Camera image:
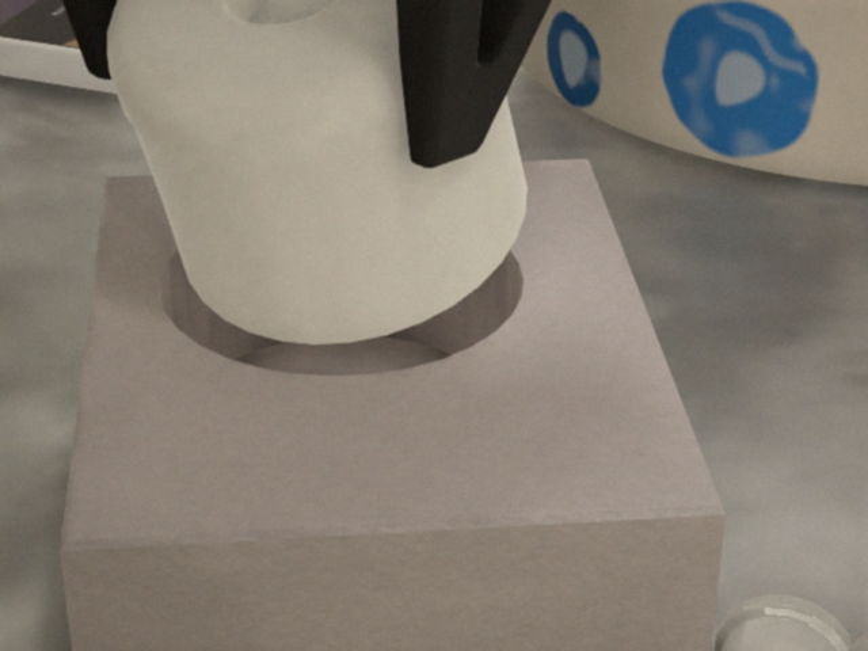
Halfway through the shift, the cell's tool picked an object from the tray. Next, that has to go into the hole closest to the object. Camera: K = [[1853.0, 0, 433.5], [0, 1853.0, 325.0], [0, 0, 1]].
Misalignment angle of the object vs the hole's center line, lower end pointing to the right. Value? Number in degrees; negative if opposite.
+11
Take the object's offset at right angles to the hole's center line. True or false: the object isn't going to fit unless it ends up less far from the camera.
True
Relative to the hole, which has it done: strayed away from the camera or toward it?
away
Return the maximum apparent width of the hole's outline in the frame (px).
364
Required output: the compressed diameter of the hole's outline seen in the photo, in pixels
178
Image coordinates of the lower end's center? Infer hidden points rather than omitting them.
(352,212)
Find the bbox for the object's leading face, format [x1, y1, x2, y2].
[181, 96, 526, 343]
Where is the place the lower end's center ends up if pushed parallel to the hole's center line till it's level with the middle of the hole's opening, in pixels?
(353,265)
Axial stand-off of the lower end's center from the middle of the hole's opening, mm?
9.7 mm
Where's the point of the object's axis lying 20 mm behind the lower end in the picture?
(326,121)
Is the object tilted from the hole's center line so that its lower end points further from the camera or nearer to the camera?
further
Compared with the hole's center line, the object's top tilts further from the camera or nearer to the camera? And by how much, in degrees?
16° nearer
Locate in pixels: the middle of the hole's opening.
(341,278)
